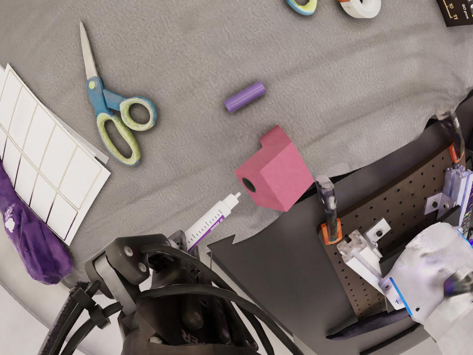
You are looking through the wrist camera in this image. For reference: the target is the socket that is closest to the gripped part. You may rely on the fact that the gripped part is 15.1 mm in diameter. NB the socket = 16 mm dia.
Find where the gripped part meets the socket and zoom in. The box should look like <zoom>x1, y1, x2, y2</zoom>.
<zoom>190, 160, 290, 260</zoom>
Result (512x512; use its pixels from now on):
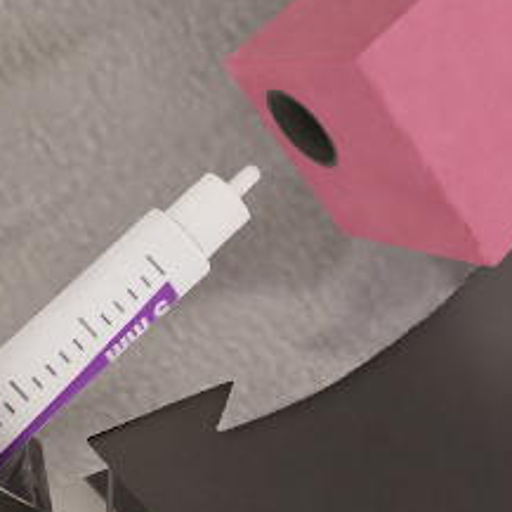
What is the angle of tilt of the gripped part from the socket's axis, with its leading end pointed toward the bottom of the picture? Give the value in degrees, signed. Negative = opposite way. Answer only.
-1
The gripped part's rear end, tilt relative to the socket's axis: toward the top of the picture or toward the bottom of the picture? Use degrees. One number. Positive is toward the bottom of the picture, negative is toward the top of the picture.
1
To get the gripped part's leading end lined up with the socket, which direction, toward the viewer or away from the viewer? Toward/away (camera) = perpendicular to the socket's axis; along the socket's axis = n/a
Toward
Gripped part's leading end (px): [257, 168]
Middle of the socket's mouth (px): [301, 128]
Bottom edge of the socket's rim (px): [331, 161]
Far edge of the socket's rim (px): [290, 138]
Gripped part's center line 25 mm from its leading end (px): [159, 259]
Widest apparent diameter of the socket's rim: 89 px
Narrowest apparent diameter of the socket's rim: 31 px
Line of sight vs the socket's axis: 69°
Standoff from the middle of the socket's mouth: 8 mm
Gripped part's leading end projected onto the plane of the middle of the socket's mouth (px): [287, 140]
